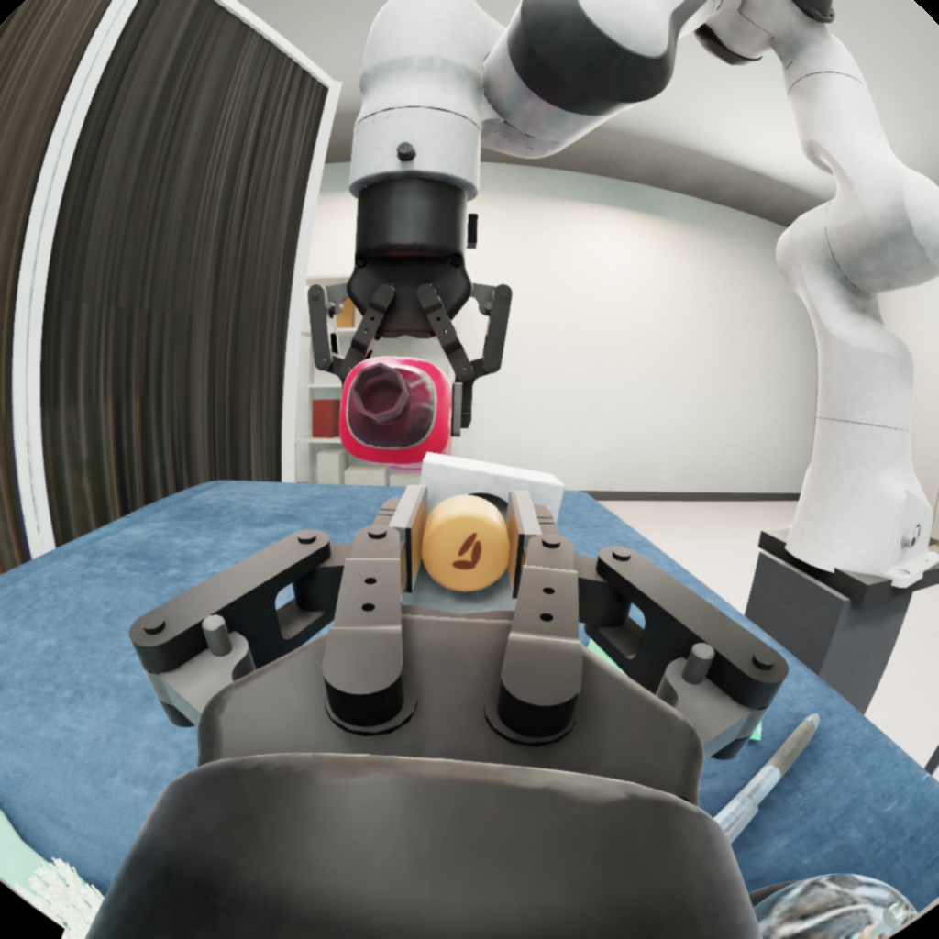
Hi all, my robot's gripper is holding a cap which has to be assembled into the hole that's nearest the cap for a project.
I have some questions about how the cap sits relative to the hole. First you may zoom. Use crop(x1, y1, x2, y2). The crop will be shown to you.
crop(360, 450, 540, 630)
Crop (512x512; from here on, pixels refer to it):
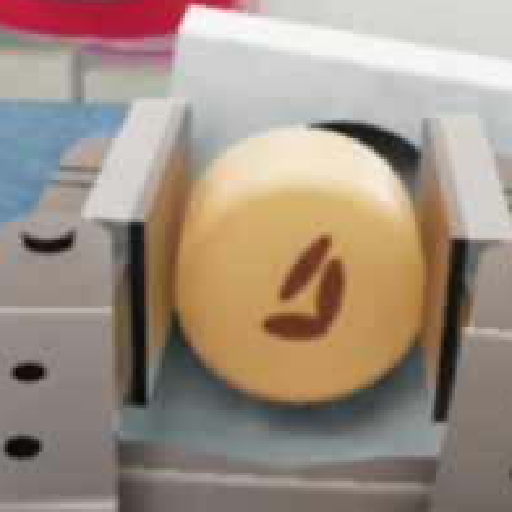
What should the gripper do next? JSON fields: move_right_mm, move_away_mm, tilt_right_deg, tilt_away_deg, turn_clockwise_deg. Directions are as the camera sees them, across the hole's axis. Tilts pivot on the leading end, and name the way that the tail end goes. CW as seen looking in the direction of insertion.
{"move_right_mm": 5.4, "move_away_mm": 2.5, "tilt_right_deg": 1, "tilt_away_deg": -5, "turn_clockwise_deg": 0}
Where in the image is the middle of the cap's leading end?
x=299, y=237
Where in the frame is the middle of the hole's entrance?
x=339, y=236
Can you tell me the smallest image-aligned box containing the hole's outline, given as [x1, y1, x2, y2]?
[222, 121, 456, 344]
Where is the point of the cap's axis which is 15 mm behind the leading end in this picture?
x=300, y=287
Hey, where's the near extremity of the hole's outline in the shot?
x=328, y=121
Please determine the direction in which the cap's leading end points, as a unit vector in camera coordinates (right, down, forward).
[-0.02, -0.26, 0.97]
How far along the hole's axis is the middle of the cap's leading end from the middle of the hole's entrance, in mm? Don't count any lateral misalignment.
6.4 mm
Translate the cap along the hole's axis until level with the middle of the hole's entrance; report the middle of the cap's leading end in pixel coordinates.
x=298, y=222
